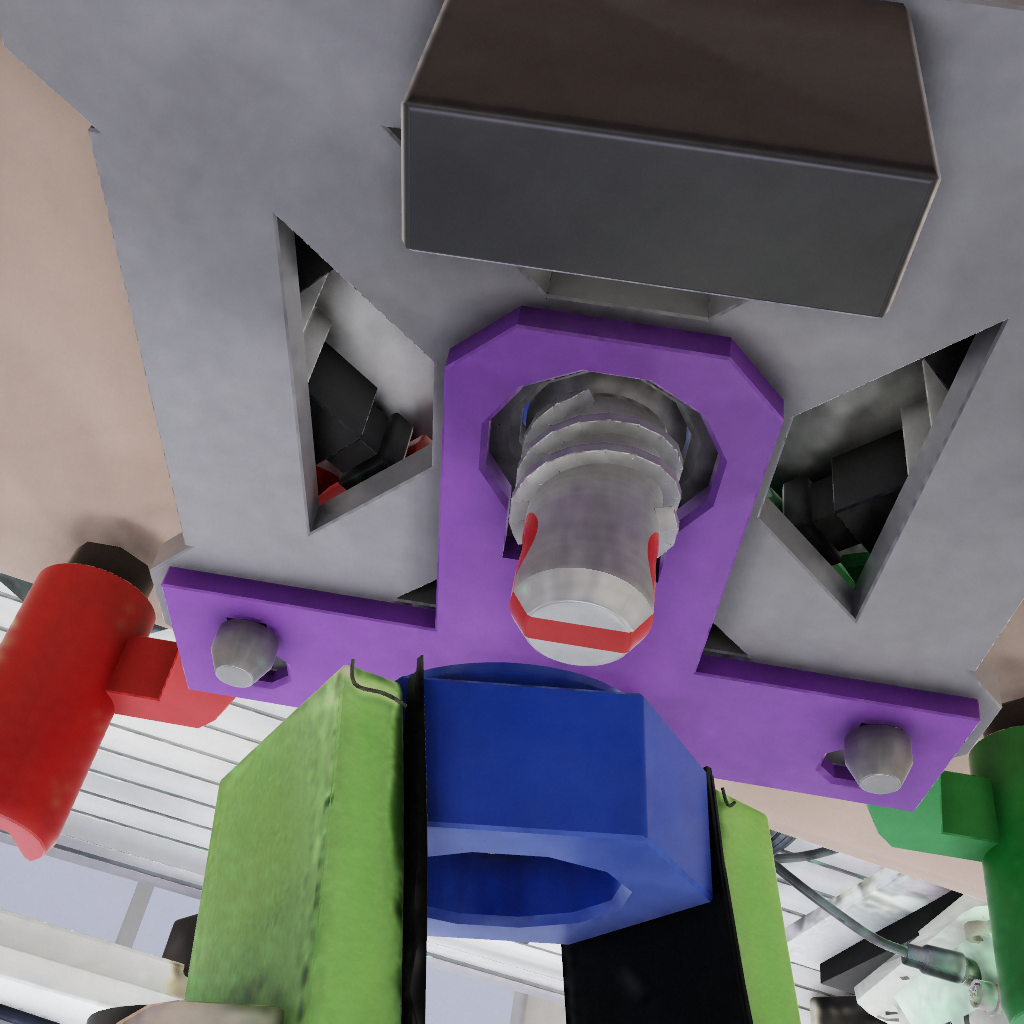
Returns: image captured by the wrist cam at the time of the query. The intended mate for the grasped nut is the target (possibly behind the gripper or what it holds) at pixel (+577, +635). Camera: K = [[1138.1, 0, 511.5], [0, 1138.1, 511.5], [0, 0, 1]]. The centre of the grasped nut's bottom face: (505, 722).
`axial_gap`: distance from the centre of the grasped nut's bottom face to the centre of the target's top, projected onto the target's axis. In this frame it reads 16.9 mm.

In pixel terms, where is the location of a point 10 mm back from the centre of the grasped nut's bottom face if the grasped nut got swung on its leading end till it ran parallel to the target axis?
(488, 818)
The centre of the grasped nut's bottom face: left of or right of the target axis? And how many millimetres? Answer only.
6 mm left
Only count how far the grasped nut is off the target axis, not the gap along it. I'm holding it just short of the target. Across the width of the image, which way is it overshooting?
To the left.
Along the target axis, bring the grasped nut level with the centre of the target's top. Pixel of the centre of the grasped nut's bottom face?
(529, 583)
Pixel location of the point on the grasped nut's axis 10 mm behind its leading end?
(500, 825)
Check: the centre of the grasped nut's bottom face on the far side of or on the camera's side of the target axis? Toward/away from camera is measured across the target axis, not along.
camera's side
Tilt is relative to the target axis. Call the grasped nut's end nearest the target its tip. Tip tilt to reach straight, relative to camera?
8° away from the camera.
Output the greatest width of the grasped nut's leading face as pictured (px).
295
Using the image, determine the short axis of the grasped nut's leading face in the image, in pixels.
120
